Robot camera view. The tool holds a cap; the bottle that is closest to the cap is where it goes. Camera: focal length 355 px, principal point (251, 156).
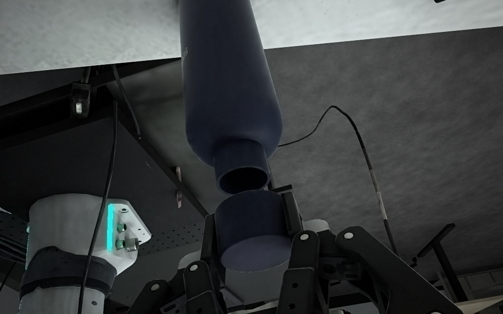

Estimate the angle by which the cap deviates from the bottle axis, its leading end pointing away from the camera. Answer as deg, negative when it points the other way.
5
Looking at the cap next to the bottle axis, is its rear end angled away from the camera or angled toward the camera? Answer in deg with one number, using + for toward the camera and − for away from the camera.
5
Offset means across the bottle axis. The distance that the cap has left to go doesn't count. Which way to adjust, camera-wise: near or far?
Far.
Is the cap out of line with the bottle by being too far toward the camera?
Yes
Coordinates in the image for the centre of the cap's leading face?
(250, 210)
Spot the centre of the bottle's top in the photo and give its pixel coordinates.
(243, 181)
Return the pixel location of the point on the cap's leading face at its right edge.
(286, 204)
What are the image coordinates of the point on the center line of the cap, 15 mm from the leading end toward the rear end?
(254, 233)
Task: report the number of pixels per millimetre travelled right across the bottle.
1.5
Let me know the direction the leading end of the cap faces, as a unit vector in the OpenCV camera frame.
[-0.16, -0.74, 0.65]
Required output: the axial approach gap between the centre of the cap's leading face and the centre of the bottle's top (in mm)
29.7
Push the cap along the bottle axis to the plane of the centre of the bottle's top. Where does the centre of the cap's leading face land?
(243, 169)
